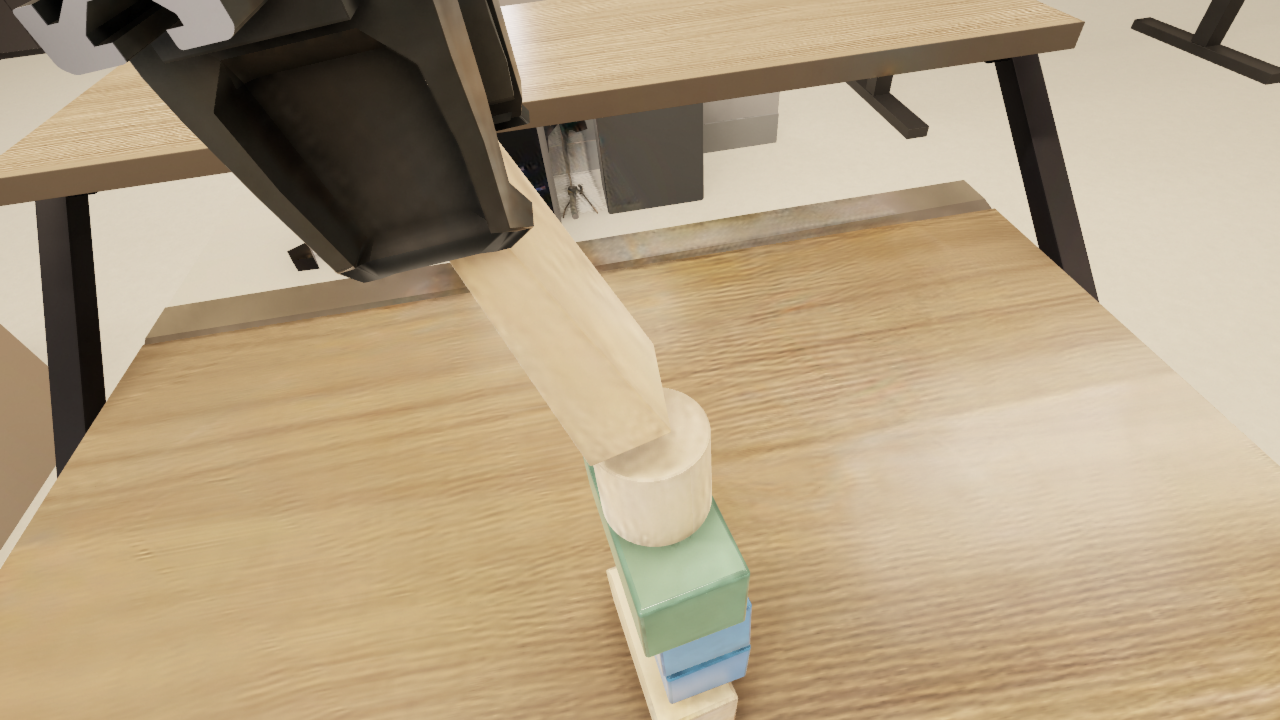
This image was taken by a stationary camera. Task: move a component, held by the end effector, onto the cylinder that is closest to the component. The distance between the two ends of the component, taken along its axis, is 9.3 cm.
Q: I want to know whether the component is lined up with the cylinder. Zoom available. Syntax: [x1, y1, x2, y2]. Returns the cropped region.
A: [350, 110, 820, 580]
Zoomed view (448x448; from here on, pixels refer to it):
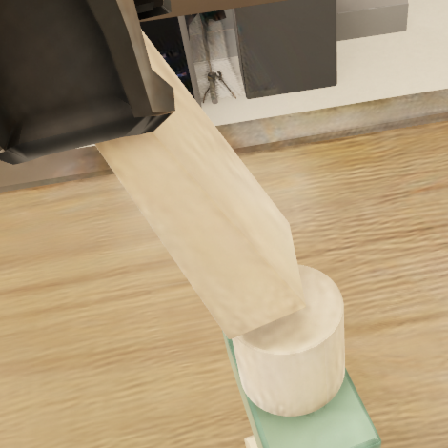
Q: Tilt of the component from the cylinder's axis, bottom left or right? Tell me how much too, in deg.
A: right, 18.6 degrees
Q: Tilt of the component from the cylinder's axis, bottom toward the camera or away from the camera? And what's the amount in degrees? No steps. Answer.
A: away, 1.4 degrees
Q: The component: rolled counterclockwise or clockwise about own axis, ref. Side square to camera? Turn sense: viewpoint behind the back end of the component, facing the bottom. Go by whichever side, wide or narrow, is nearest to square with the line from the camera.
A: clockwise
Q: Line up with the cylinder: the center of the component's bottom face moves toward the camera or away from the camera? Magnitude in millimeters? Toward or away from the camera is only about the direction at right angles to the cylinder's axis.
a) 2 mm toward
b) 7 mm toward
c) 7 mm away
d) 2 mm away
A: a
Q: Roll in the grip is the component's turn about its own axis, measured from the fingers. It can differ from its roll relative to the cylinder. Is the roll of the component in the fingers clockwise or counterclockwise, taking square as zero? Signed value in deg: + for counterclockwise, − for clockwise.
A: -2.6
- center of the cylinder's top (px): (284, 304)
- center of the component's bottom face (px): (259, 282)
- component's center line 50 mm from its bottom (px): (149, 133)
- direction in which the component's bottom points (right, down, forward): [0.39, 0.61, 0.69]
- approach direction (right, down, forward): [0.08, 0.70, 0.71]
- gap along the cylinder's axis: 7 mm
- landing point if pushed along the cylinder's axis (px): (262, 300)
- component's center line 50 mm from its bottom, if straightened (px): (231, 106)
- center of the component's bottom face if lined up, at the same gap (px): (282, 285)
